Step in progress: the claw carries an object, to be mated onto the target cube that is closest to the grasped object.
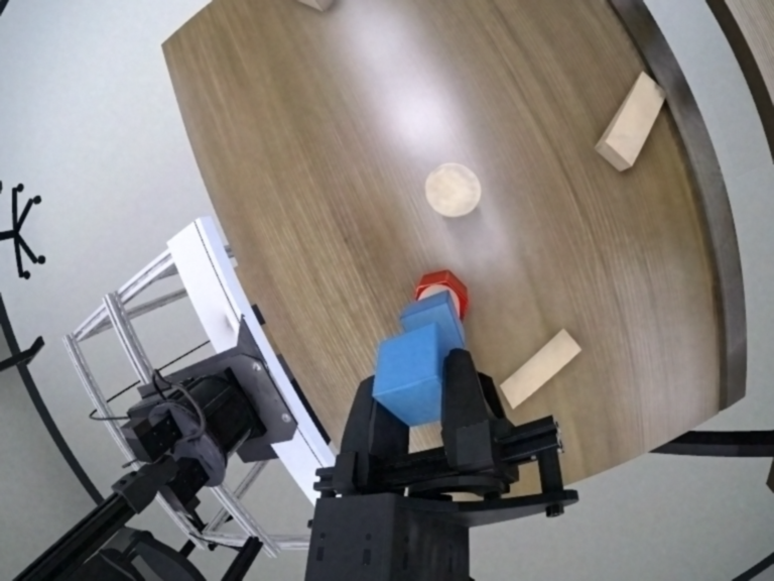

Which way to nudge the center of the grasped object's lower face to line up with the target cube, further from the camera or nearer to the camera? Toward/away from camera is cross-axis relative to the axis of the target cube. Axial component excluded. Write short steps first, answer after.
Leading end at [423, 351], target cube at [432, 333]
Gap along the axis ≈ 33.4 mm
Pushed straight on, it lands at [429, 326]
Its miss has a component of 6.7 px nearer to the camera
Scale that way ≈ 1.73 px/mm
Offset = 6.7 / 1.73 = 3.9 mm
Answer: Further
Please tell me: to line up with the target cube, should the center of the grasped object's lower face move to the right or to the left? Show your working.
Leading end at [423, 351], target cube at [432, 333]
Gap along the axis ≈ 33.4 mm
Pushed straight on, it lands at [429, 326]
Its miss has a component of 4.3 px to the left
Scale that way ≈ 1.84 px/mm
Offset = 4.3 / 1.84 = 2.3 mm
Answer: Right
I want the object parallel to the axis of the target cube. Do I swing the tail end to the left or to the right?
Left
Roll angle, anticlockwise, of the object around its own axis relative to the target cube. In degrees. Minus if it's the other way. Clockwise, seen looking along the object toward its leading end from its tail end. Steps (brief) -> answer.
Across its leading end, its midline runs from [395, 360] to [453, 340]
Matched to the target cube, that would run from [394, 358] to [455, 343]
So it's rolled about 7° anticlockwise
Answer: 7
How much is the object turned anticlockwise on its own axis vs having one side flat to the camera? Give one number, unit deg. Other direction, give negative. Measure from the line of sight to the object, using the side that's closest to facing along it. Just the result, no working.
30
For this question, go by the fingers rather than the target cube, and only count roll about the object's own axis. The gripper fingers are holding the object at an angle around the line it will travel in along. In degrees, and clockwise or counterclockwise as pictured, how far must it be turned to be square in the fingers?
3 degrees, counterclockwise
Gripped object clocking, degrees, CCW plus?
-3°
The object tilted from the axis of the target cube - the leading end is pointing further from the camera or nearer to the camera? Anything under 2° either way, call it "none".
Nearer
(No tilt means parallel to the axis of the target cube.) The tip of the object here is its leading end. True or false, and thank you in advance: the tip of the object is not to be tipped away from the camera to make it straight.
False
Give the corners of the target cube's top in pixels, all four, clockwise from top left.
[398, 318], [447, 300], [465, 348], [417, 363]
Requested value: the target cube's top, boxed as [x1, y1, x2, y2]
[398, 300, 465, 363]
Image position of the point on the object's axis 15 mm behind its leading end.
[423, 378]
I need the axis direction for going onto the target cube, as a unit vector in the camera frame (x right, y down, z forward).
[0.19, -0.24, 0.95]
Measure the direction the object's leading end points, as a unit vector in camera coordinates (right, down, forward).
[0.08, -0.65, 0.76]
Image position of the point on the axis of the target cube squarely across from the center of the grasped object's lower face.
[427, 359]
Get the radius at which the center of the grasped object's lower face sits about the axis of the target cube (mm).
4.5 mm
